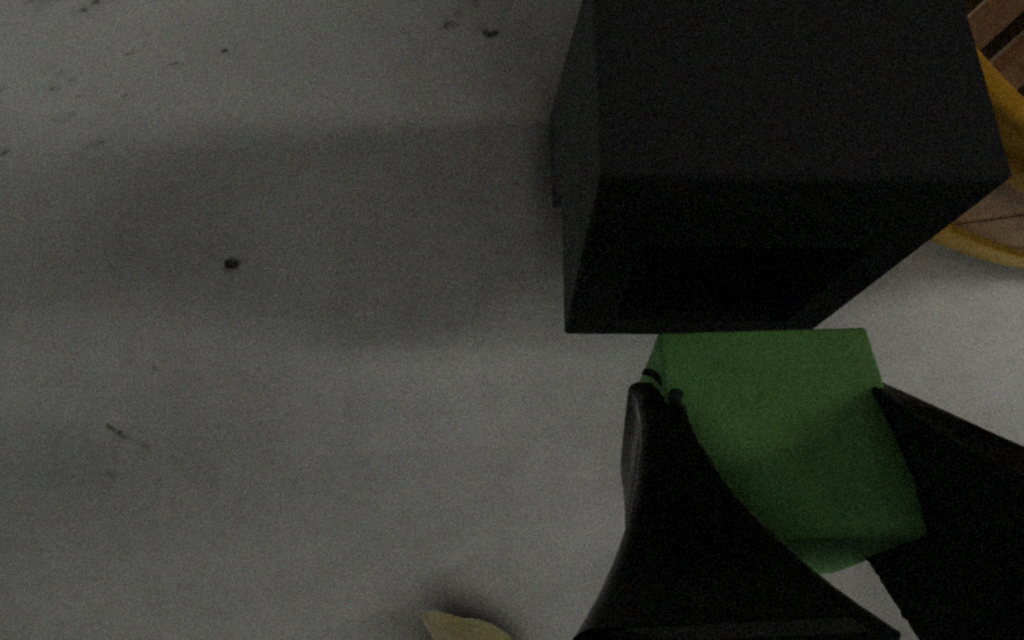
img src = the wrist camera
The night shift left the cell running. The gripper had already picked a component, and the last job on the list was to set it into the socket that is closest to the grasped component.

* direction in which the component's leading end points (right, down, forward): [-0.04, -0.87, 0.49]
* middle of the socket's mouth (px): (725, 288)

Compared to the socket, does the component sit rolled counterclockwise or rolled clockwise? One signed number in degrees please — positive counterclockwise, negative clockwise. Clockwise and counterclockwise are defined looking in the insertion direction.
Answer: -1

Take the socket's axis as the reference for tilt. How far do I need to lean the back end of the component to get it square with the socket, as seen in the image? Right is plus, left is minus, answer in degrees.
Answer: -6°

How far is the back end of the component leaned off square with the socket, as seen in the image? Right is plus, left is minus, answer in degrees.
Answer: 6°
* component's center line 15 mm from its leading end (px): (750, 449)
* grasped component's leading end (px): (732, 371)

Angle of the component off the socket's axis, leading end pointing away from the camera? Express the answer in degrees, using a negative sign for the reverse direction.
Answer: +9

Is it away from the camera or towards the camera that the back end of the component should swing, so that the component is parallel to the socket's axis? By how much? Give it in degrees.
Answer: 9 degrees away
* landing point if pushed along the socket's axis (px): (723, 289)
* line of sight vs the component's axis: 67 degrees
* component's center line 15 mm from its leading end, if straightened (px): (741, 453)
